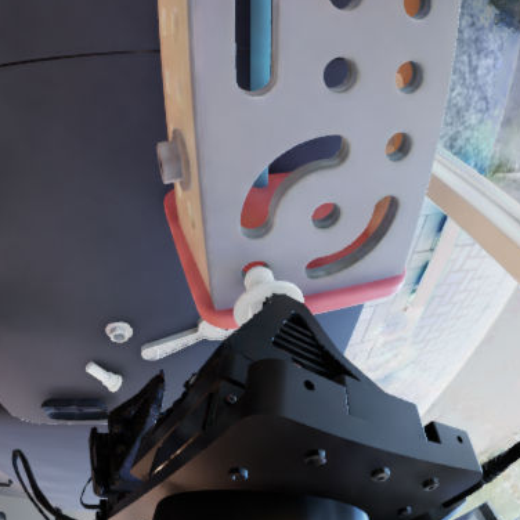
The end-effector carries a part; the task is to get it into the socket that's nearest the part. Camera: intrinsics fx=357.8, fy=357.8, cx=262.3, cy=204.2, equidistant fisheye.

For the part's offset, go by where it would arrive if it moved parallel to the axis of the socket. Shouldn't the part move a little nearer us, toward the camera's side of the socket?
Yes

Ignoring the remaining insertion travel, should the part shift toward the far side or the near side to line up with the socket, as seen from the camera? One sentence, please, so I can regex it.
It should shift toward the near side.
